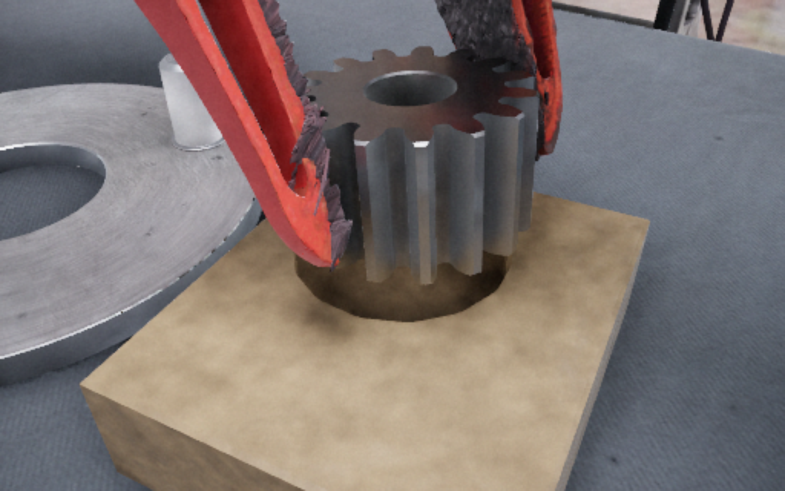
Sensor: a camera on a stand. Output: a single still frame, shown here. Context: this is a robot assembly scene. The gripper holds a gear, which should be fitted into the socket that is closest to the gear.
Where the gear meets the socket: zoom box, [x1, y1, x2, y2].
[220, 10, 660, 450]
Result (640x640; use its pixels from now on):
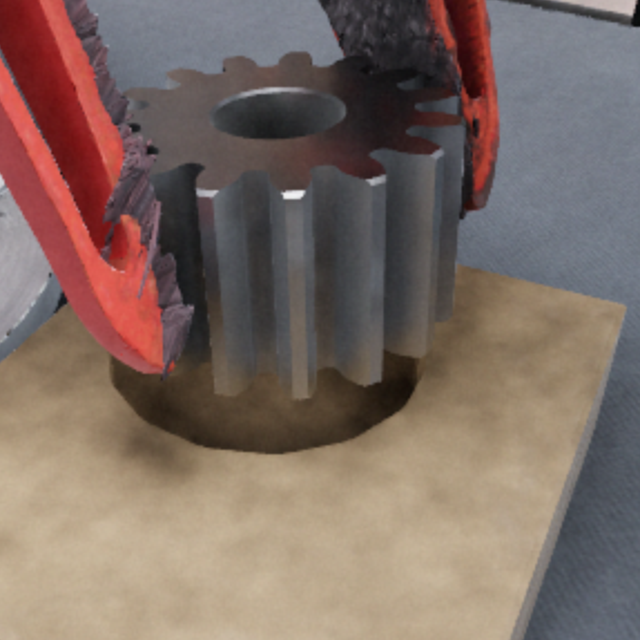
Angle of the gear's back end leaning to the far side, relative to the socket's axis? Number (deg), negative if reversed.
2.9
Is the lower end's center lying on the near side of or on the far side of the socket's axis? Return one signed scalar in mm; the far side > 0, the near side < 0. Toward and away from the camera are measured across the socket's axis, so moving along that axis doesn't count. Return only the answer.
-3.8
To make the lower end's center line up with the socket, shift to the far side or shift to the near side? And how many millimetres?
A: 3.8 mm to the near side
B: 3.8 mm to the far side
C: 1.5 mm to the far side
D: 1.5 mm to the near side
B
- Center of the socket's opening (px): (266, 342)
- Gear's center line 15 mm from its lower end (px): (280, 194)
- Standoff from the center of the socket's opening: 9.8 mm
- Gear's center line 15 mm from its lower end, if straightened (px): (286, 197)
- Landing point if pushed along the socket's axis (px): (284, 360)
